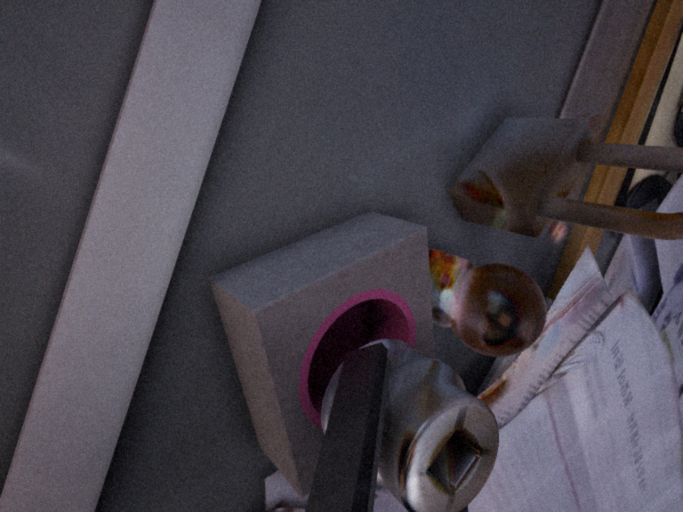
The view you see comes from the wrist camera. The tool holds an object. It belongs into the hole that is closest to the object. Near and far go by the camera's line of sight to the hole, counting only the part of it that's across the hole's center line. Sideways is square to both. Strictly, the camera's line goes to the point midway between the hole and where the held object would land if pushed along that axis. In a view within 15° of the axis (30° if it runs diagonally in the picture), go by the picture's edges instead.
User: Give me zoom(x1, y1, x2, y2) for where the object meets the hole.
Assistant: zoom(260, 222, 550, 512)
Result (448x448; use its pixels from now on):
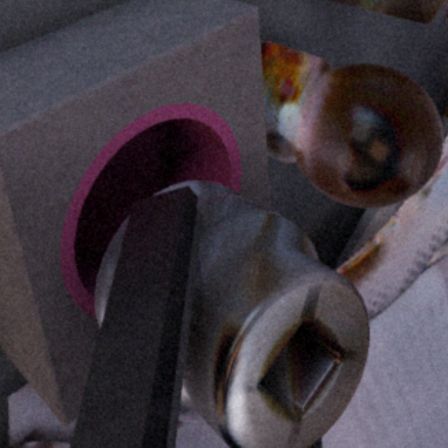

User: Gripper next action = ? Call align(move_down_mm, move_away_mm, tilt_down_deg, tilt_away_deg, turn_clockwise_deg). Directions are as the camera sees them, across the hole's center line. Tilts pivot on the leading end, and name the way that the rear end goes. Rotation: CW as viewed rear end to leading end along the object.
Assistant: align(-7.6, -10.0, -1, 11, 0)

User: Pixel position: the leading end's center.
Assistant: (180, 272)

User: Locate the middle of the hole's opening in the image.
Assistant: (159, 214)

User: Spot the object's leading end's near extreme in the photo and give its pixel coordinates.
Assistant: (115, 227)

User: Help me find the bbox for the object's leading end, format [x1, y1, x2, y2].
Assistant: [92, 179, 256, 364]

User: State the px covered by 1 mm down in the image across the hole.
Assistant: 4.6

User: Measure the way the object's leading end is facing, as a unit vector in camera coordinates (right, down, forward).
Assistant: [-0.48, -0.16, 0.86]

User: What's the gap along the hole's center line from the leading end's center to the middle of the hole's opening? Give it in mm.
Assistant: 5.5 mm

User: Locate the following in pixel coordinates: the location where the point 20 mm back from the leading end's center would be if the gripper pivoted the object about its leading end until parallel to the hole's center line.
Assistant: (247, 323)

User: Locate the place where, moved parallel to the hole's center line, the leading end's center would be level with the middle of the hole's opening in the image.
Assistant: (164, 260)
